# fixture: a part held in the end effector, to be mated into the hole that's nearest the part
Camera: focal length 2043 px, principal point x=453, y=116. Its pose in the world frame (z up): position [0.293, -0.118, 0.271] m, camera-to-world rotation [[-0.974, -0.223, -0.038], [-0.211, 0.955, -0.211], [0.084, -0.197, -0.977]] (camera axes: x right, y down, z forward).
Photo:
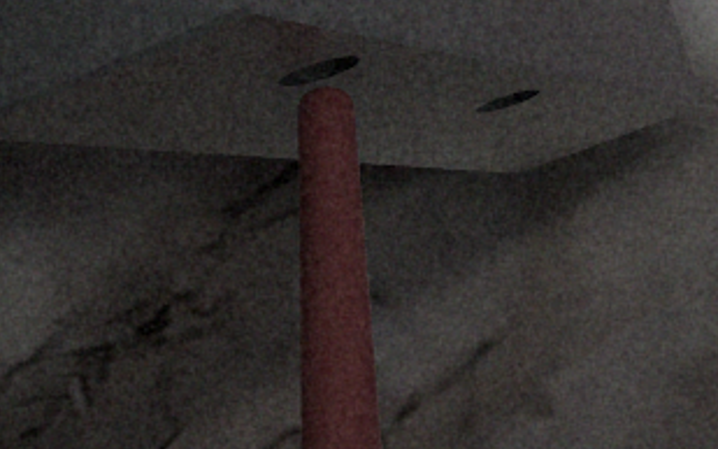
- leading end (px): x=325, y=97
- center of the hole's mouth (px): x=319, y=71
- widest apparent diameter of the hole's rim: 85 px
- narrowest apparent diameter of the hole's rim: 17 px
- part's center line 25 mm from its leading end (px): x=337, y=371
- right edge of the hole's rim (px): x=359, y=59
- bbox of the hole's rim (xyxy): [278, 56, 359, 86]
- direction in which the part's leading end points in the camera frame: [-0.07, -0.85, 0.53]
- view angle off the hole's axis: 78°
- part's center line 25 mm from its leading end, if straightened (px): x=413, y=386
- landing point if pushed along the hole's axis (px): x=315, y=63
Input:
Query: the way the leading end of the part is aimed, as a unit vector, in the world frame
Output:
[0.24, -0.91, -0.35]
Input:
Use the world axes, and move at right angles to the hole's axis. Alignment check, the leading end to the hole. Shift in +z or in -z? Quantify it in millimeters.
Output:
-z, 3.4 mm
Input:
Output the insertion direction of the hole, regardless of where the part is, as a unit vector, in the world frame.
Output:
[0.49, -0.87, 0.00]
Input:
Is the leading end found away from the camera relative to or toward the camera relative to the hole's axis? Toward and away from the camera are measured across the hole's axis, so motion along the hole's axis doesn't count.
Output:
toward
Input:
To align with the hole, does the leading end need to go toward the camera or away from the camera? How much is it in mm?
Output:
away, 3.4 mm
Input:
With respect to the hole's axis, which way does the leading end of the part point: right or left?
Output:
right
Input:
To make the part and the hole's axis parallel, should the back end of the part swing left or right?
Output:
right
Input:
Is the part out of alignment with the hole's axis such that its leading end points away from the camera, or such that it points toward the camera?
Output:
away
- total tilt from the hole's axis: 25°
